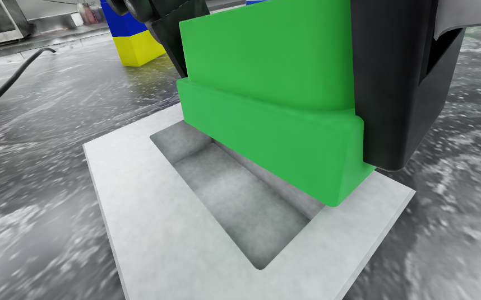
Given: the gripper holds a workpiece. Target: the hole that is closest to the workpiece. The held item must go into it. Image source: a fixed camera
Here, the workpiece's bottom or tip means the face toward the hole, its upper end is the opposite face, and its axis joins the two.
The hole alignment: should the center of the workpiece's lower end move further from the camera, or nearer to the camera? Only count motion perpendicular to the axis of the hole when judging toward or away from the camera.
nearer
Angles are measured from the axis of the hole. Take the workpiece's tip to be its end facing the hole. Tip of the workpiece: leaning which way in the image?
Right
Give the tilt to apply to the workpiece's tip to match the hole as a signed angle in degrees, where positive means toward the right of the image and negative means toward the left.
-2°
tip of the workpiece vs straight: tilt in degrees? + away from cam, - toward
-10°
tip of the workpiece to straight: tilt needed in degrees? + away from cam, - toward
+10°
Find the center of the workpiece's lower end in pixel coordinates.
(263, 131)
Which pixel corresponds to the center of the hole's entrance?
(223, 156)
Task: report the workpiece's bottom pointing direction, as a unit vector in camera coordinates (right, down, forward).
[0.14, 0.90, 0.41]
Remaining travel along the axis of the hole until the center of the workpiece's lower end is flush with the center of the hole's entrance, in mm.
7 mm
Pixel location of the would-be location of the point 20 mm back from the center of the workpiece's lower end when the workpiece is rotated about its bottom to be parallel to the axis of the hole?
(266, 77)
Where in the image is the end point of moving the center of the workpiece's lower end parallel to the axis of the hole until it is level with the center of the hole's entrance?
(263, 146)
